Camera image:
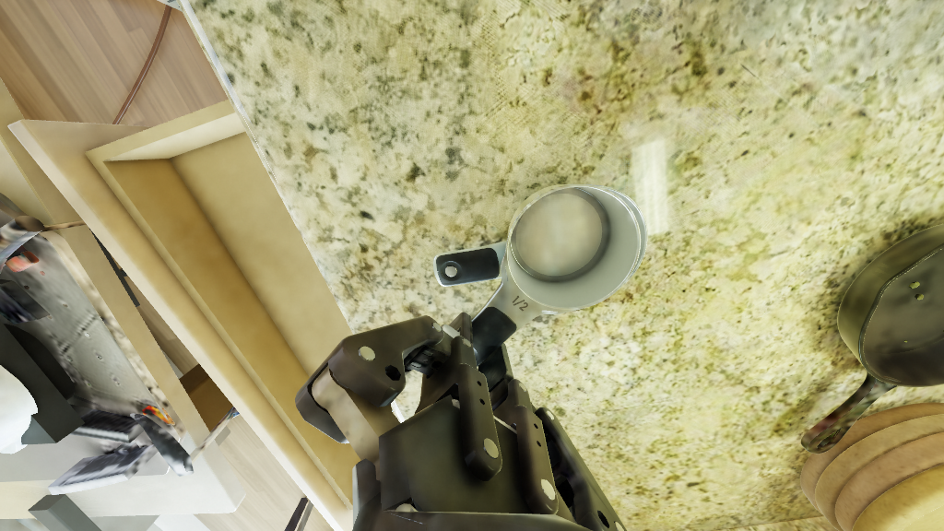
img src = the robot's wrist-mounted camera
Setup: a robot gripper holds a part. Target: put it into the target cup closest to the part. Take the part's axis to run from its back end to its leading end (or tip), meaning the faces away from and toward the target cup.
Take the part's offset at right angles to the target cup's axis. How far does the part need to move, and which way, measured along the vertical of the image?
11.5 mm toward the bottom
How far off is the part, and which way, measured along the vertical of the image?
11.5 mm toward the top
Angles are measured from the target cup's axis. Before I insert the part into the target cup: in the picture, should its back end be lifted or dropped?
Dropped
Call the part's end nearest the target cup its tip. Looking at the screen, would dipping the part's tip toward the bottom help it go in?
No
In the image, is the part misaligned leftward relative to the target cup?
Yes
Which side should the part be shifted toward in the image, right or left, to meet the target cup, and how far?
Right, 21.1 mm
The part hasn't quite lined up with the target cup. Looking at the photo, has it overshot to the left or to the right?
It has overshot to the left.
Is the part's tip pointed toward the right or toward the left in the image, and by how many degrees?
Toward the right, 2°
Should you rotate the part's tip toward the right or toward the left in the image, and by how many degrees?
Toward the left, 2°
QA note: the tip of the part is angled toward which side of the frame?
Right
